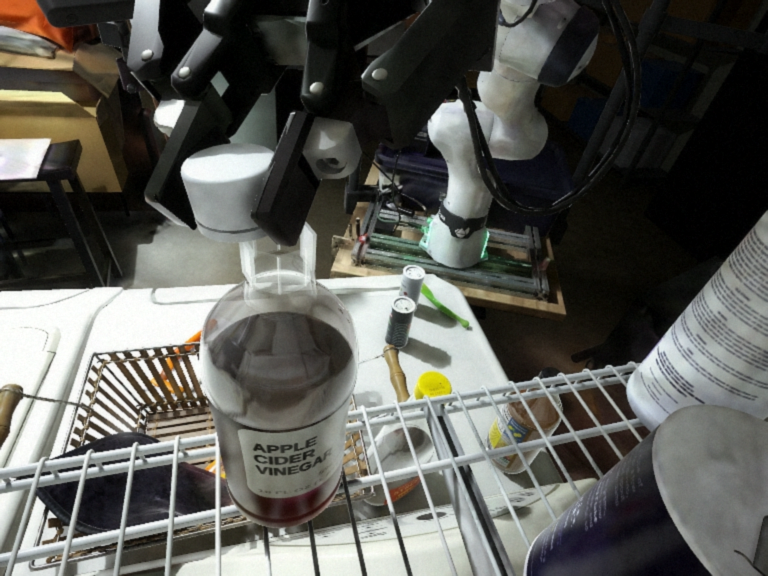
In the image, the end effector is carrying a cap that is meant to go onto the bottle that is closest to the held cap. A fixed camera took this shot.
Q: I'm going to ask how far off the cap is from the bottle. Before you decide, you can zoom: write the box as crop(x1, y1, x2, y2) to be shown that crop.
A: crop(140, 80, 400, 340)
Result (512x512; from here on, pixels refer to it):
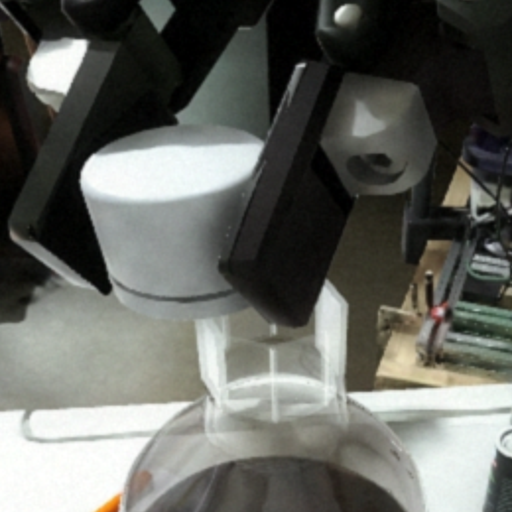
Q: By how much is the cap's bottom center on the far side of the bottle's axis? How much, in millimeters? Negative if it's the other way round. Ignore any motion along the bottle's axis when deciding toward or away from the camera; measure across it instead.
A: 5
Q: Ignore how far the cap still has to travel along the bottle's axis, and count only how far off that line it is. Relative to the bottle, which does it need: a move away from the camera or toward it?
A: toward
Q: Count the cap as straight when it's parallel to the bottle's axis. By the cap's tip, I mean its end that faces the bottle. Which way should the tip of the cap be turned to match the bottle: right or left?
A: Left
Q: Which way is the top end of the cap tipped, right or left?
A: It's tipped left.
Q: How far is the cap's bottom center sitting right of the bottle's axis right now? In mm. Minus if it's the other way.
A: -11
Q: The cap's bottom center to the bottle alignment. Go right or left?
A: right
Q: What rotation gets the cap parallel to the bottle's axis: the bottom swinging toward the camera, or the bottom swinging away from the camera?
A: away
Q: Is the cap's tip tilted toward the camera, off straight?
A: Yes.
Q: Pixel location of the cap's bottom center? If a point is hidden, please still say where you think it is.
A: (206, 270)
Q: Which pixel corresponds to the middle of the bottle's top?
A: (271, 302)
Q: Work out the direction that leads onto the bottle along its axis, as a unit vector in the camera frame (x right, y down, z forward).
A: [-0.13, 0.74, 0.66]
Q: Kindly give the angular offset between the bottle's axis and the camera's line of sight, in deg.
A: 55°
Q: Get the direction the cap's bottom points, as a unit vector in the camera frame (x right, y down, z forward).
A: [-0.01, 0.76, 0.65]
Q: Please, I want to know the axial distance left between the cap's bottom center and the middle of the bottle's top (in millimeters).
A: 4 mm
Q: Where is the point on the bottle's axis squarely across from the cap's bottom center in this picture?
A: (271, 283)
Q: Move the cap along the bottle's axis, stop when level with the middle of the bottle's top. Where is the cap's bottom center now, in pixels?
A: (208, 289)
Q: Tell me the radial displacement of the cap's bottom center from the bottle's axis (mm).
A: 12 mm
